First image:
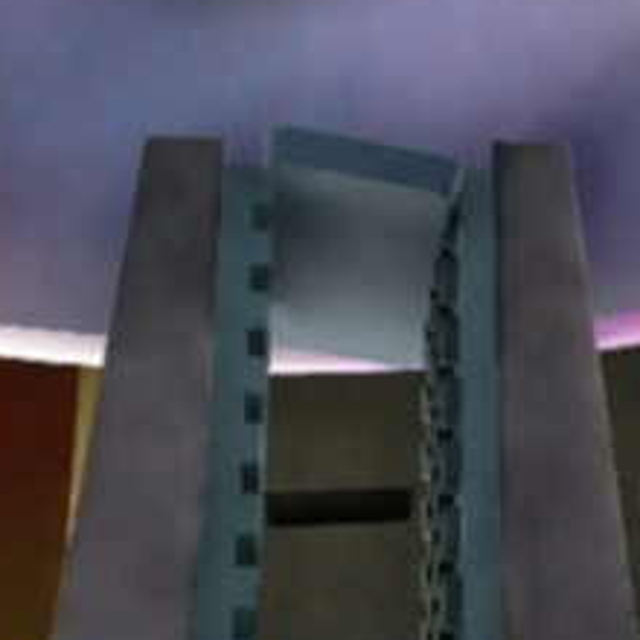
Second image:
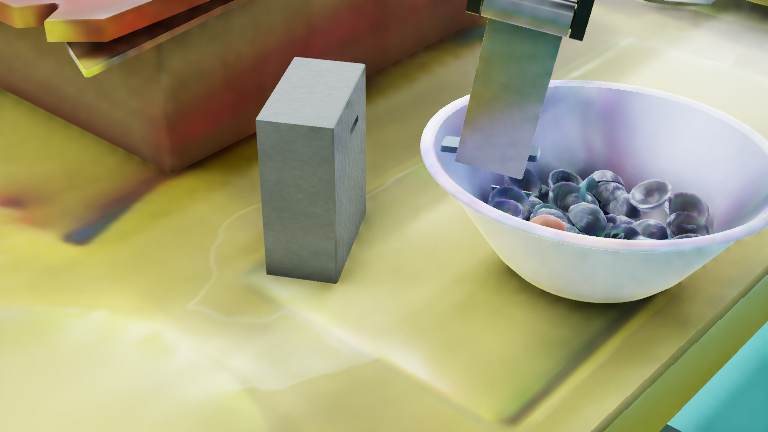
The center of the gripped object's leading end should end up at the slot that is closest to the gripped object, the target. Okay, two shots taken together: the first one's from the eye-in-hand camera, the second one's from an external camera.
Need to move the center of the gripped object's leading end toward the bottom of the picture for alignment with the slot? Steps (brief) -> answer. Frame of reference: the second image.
Leading end at [442, 143], slot at [354, 125]
Gap along the axis ≈ 31.9 mm
Pushed straight in, it lands at [354, 133]
Its miss has a component of 7.9 px toward the bottom of the picture
Scale that way ≈ 2.8 px/mm
Offset = 7.9 / 2.8 = 2.8 mm
Answer: No
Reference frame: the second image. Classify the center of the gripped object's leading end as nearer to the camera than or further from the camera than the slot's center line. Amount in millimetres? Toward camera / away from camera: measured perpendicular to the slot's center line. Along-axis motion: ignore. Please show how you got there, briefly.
The second image: leading end at [442, 143], slot at [354, 125]
The first image: leading end at [343, 344], slot at [339, 507]
Let g be the gap along the axis, d the offset away from the second image's camera, and s the offset downward in the second image
s ≈ 2.8 mm
In the second image it looks 31.5 mm out along the axis: 0.98 g + 0.21 d = 31.5
In the first image it looks 0.0 mm across the axis (right is positive): -0.88 d + 0.48 s = 0.0
Solving: g = 31.8 mm, d = 1.5 mm
Answer: Further, 1.5 mm
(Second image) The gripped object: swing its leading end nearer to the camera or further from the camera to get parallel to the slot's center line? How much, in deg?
Nearer, 2 degrees
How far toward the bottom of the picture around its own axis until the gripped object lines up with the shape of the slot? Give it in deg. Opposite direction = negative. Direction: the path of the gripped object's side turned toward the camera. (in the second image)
13
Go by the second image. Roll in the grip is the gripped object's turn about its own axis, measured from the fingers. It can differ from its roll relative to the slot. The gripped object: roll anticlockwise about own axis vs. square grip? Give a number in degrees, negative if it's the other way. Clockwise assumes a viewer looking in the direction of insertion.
-10
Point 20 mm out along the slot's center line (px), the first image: [341, 436]
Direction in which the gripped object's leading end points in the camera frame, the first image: [-0.14, 0.45, 0.88]
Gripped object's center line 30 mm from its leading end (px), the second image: [526, 152]
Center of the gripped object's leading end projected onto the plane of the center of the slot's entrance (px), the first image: [340, 470]
